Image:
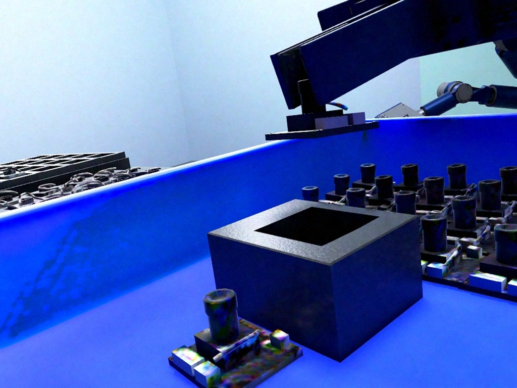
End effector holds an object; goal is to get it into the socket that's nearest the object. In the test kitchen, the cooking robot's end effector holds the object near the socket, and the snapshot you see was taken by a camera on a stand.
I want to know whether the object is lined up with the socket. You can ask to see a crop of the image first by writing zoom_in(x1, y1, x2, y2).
zoom_in(200, 40, 480, 320)
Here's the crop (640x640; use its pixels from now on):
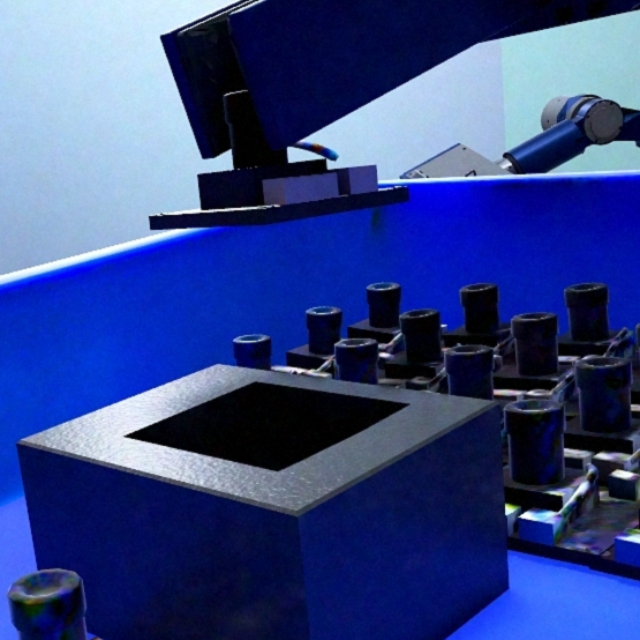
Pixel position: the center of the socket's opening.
(266, 420)
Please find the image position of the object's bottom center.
(276, 216)
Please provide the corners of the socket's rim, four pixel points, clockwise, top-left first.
(121, 436), (255, 381), (414, 404), (281, 472)
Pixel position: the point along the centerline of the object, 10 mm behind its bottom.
(271, 167)
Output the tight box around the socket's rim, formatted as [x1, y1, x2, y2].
[121, 381, 414, 472]
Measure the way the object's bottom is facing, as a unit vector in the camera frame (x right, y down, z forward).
[0.12, 0.98, 0.16]
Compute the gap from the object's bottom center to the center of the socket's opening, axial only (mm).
36.9
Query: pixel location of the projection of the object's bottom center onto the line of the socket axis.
(246, 234)
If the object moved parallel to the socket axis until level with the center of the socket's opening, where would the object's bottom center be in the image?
(293, 387)
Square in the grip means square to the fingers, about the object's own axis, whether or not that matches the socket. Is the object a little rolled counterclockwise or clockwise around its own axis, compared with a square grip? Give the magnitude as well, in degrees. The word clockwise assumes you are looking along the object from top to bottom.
3° clockwise
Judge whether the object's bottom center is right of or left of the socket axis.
Right
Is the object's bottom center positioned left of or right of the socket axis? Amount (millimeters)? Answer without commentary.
6.2 mm right
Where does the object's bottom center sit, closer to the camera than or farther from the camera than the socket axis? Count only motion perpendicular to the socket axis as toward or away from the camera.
Farther
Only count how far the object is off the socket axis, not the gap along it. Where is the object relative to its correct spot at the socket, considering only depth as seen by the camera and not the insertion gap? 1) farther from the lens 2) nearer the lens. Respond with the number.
1
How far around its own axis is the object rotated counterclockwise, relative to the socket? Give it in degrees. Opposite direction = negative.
-8
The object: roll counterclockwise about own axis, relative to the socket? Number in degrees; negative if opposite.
-8
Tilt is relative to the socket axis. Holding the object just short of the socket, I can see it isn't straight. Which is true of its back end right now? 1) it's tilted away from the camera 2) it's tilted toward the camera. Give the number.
1
